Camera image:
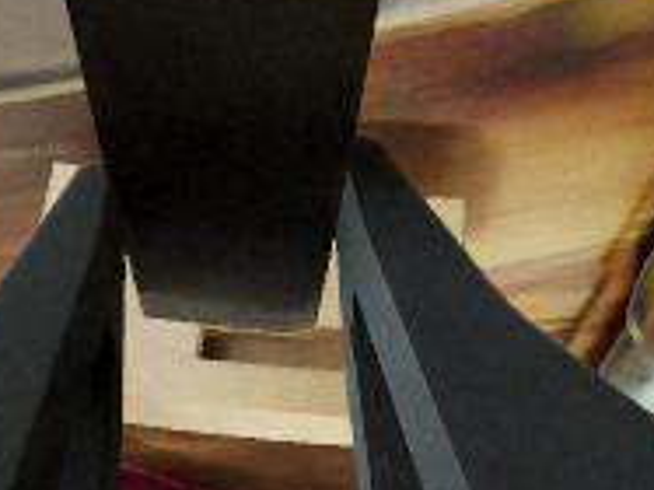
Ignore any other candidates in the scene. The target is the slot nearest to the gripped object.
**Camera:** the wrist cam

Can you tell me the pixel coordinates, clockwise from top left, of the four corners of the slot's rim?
[200, 315], [346, 328], [342, 371], [193, 358]
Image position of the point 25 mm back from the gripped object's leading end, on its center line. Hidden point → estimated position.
[230, 231]
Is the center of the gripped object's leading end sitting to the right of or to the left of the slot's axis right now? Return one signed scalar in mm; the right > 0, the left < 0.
-5.1
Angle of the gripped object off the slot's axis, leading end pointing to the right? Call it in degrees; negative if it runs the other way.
-1
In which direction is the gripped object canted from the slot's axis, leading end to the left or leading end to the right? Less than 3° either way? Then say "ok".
ok
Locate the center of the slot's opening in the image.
[270, 344]
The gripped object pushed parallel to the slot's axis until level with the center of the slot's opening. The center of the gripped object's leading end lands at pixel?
[237, 377]
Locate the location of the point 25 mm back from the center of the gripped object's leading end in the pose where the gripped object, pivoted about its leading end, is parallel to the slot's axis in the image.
[224, 229]
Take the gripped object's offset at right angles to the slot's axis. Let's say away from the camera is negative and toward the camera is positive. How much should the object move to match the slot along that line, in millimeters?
-5.2 mm
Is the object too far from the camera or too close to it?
Too close to the camera, by 5.2 mm.
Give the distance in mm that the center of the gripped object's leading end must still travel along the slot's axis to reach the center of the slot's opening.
34.2 mm
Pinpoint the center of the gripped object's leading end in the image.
[231, 305]
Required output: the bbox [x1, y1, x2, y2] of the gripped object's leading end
[143, 274, 317, 335]
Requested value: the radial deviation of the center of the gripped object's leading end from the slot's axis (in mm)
7.3
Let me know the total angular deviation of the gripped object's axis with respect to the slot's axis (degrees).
1
